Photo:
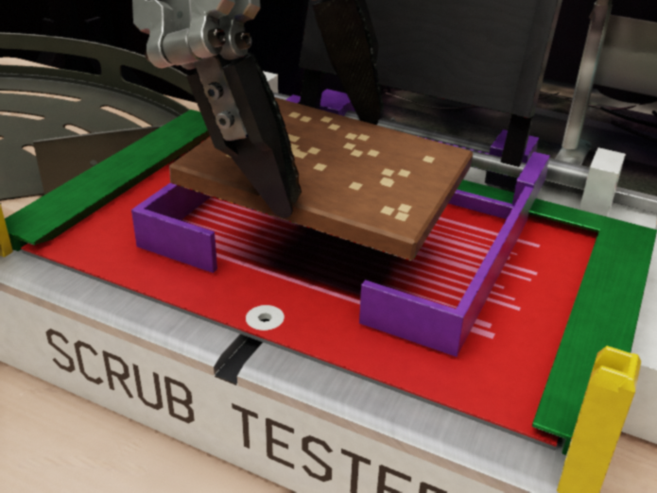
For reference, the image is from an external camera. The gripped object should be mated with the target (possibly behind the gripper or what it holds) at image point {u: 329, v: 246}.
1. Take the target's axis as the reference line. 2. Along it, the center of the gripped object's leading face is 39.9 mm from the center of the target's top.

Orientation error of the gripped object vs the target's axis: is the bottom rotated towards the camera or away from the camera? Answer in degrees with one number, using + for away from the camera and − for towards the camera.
+0.6

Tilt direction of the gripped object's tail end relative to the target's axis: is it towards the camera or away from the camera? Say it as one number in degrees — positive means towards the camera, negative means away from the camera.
+0.6

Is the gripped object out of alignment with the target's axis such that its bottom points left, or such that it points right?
Left

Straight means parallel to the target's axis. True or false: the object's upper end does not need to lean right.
true

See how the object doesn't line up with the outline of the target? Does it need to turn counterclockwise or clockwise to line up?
clockwise

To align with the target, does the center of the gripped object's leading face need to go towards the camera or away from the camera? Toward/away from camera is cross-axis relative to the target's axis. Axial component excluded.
Away

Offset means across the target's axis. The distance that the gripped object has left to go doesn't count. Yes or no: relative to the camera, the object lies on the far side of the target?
No
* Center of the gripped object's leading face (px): [328, 176]
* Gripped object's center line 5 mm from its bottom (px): [329, 165]
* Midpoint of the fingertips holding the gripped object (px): [338, 181]
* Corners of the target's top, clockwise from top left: [34, 253], [212, 135], [597, 239], [530, 436]
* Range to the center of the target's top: 32.9 cm
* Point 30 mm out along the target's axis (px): [330, 189]
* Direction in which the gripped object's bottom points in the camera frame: [-0.10, 0.83, 0.55]
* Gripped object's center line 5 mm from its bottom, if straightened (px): [328, 165]
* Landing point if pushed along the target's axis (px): [326, 253]
